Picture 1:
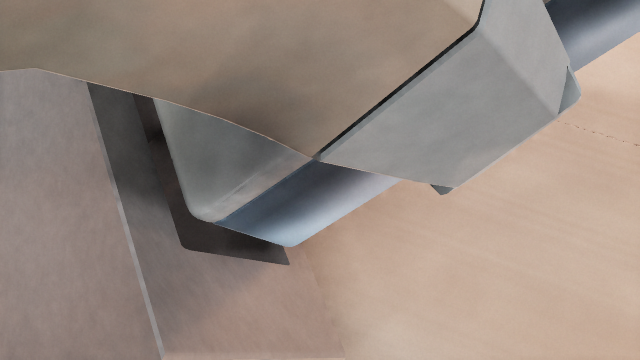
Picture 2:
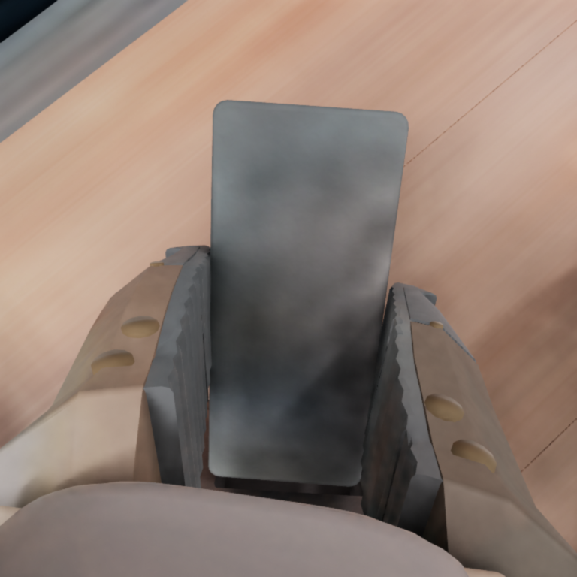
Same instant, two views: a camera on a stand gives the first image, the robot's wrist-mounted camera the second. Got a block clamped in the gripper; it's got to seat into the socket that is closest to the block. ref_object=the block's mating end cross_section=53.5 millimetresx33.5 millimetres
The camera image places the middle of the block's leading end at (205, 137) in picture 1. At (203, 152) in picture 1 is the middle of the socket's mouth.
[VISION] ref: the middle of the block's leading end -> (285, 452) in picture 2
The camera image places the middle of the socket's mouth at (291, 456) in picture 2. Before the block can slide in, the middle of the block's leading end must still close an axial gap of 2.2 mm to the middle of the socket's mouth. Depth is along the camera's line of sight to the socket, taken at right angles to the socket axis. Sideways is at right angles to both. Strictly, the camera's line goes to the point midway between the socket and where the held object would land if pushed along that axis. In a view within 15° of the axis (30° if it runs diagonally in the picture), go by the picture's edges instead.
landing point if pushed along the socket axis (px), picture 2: (285, 457)
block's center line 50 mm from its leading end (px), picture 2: (295, 332)
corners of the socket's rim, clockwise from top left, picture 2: (226, 423), (356, 431), (367, 496), (213, 487)
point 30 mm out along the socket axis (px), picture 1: (302, 72)
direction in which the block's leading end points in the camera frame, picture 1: [-0.79, 0.51, 0.33]
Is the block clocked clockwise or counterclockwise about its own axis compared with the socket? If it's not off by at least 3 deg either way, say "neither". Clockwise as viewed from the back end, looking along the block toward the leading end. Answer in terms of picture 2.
neither
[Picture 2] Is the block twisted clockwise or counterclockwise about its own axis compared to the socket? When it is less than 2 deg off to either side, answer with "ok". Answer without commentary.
ok
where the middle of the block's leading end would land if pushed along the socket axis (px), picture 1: (198, 143)
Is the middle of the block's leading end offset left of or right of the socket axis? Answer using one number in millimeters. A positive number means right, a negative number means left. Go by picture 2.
-2.3
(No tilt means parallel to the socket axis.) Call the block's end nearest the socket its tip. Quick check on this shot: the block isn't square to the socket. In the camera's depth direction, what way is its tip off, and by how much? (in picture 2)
Toward the camera, 5°
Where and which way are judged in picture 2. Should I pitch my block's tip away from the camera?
Yes.
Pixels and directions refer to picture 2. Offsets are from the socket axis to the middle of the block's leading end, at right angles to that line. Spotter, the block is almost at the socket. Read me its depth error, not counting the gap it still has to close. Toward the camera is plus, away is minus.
+0.6 mm
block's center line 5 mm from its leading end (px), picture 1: (222, 125)
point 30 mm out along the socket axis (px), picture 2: (296, 391)
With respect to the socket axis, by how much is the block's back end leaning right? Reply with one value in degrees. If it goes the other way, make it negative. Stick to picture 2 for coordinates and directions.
0
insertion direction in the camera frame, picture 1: [-0.74, 0.54, 0.40]
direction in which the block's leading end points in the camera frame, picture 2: [-0.07, 0.95, 0.31]
